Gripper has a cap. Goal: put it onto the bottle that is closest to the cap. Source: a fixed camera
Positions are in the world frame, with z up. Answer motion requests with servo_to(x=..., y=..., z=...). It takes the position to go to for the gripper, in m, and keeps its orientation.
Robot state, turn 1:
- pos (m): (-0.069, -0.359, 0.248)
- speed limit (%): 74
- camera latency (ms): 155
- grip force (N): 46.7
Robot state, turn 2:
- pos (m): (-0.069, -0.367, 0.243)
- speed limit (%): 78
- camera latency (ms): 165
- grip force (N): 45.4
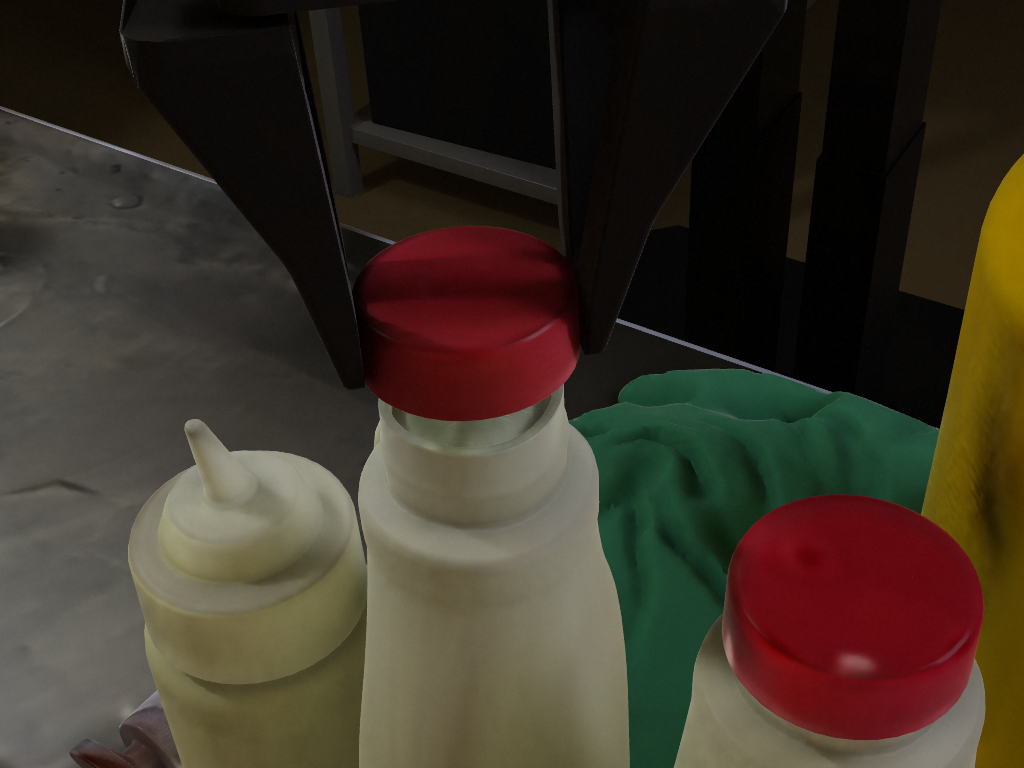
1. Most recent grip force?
45.4 N

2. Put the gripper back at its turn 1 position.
servo_to(x=-0.069, y=-0.359, z=0.248)
